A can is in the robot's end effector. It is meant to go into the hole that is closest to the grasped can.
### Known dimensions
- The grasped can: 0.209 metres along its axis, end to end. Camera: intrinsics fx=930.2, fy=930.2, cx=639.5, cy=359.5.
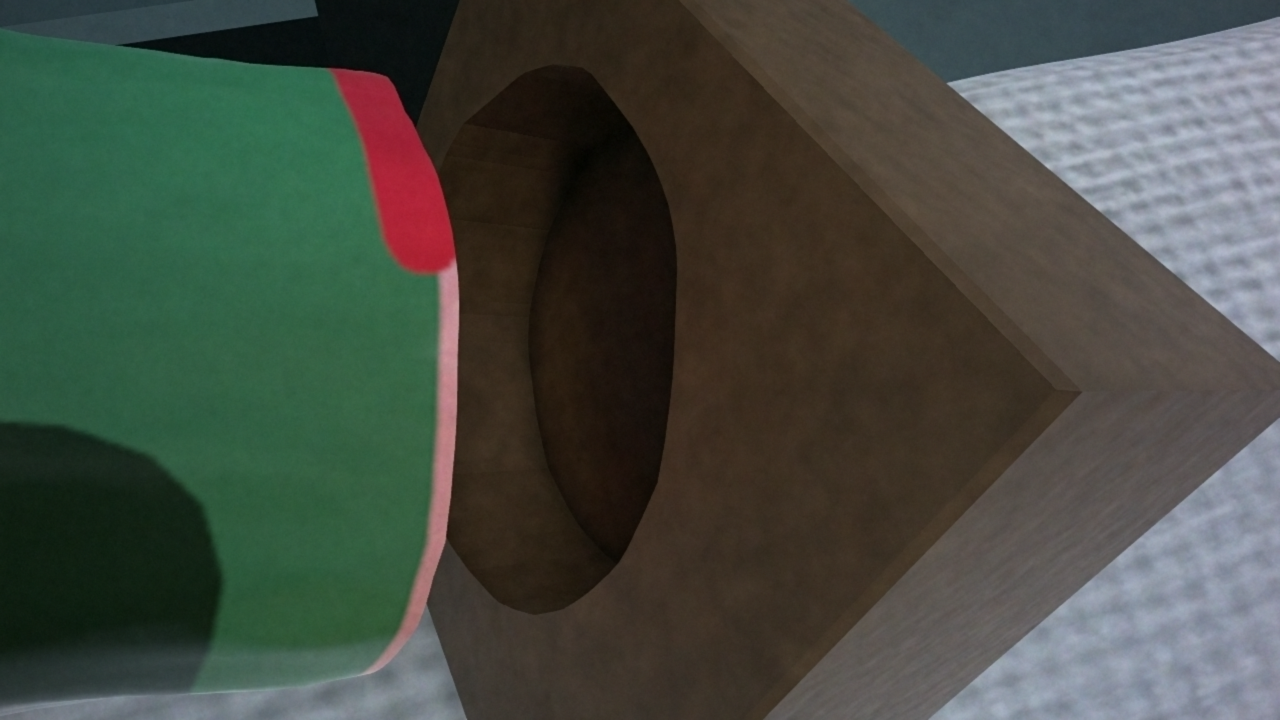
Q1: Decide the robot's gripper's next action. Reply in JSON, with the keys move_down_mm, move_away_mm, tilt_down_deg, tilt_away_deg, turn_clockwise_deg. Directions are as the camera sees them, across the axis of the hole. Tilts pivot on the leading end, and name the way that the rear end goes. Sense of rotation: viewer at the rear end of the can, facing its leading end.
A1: {"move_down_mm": -4.8, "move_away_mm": -0.5, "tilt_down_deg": -1, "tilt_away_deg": -1, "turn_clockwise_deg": 0}
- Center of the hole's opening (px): [512, 338]
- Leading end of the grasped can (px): [347, 371]
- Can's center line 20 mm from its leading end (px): [170, 372]
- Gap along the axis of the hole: 23 mm
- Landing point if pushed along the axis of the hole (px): [509, 372]
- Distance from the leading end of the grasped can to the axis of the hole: 5 mm
